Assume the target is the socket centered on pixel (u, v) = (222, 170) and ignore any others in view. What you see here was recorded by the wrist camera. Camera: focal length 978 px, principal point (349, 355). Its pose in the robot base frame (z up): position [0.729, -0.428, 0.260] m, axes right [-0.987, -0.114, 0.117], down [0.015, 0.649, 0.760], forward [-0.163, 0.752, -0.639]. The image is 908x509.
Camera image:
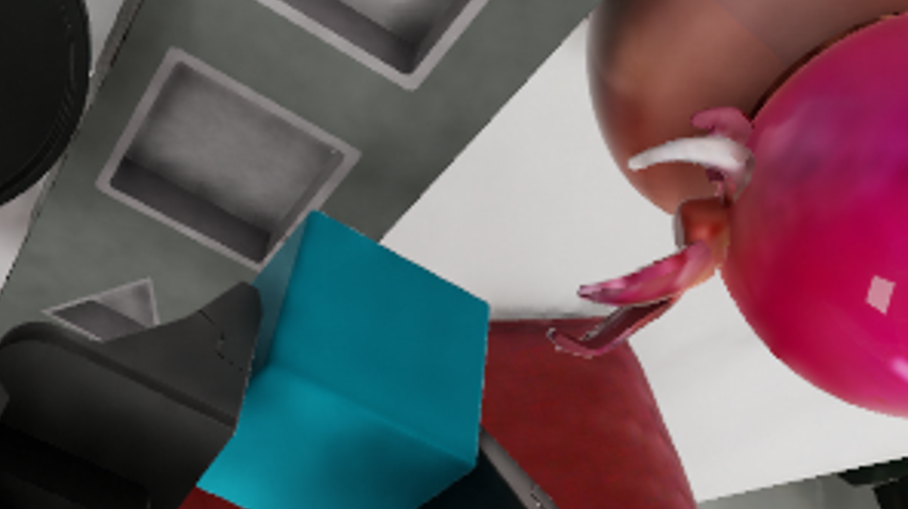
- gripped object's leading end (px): (349, 312)
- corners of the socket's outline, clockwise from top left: (180, 52), (346, 156), (257, 268), (107, 184)
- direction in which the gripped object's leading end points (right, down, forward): [0.18, -0.73, 0.66]
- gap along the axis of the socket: 38.1 mm
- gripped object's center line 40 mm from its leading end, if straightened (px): (308, 470)
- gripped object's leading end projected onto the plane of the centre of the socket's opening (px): (378, 197)
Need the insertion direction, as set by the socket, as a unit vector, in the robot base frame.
[-0.30, 0.00, -0.96]
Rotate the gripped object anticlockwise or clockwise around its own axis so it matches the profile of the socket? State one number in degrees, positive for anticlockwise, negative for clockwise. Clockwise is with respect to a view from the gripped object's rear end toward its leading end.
-0.2
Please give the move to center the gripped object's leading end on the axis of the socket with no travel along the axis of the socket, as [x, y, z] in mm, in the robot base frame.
[35.5, 1.9, -11.0]
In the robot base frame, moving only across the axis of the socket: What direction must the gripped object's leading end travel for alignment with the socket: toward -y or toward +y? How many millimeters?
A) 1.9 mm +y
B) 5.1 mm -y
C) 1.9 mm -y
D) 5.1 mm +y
A
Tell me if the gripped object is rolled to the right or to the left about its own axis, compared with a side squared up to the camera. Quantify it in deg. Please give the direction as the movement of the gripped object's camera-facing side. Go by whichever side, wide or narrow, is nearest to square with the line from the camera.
right, 21.2°
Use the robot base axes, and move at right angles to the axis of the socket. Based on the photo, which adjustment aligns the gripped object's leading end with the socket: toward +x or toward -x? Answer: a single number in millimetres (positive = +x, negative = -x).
35.5
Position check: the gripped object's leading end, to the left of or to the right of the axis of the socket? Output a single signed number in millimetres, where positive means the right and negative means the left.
36.2
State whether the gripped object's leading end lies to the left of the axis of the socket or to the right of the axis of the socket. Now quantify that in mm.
right, 36.2 mm
